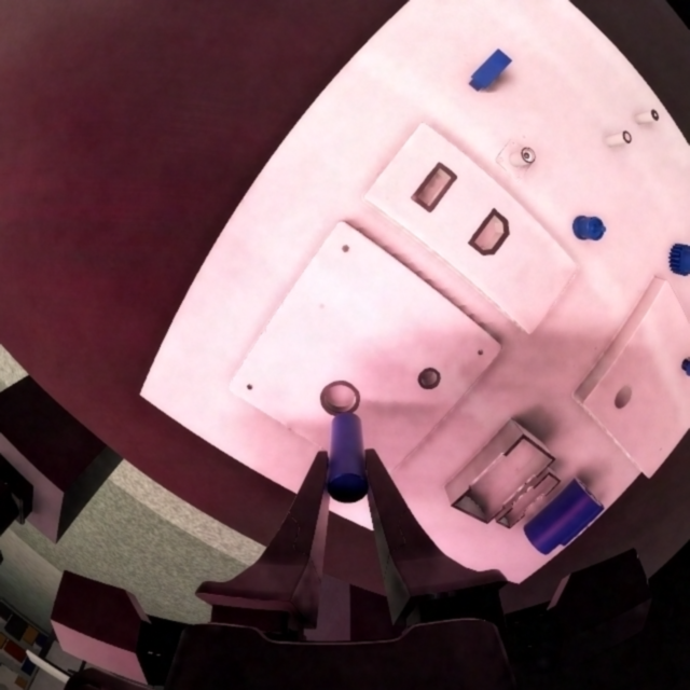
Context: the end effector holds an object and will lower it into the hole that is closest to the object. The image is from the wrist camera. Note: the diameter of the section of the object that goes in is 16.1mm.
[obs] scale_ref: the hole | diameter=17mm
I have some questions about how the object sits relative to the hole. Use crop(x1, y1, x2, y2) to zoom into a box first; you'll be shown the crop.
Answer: crop(250, 360, 440, 550)
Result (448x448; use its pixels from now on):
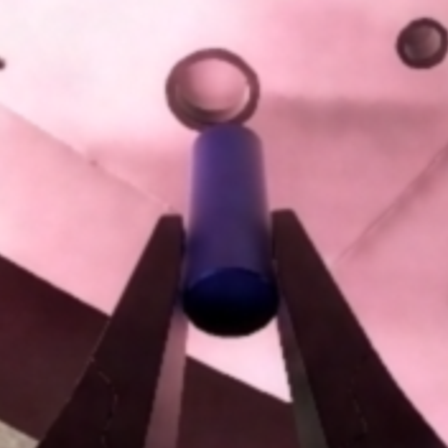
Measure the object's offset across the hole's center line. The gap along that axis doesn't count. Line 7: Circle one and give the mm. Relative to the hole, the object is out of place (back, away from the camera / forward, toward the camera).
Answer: Back, away from the camera, 6 mm
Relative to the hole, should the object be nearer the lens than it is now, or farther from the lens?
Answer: Nearer
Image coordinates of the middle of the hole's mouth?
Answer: [212, 92]
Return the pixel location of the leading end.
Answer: [227, 153]
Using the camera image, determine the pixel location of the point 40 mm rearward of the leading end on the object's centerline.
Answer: [229, 269]
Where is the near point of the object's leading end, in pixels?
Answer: [228, 121]
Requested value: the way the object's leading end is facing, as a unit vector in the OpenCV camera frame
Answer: [0.00, -0.30, 0.95]
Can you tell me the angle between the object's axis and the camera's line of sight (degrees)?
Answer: 30.7 degrees
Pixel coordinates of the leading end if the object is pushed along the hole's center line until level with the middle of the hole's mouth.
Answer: [227, 116]
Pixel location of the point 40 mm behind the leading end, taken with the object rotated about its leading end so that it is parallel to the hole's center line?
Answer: [228, 272]
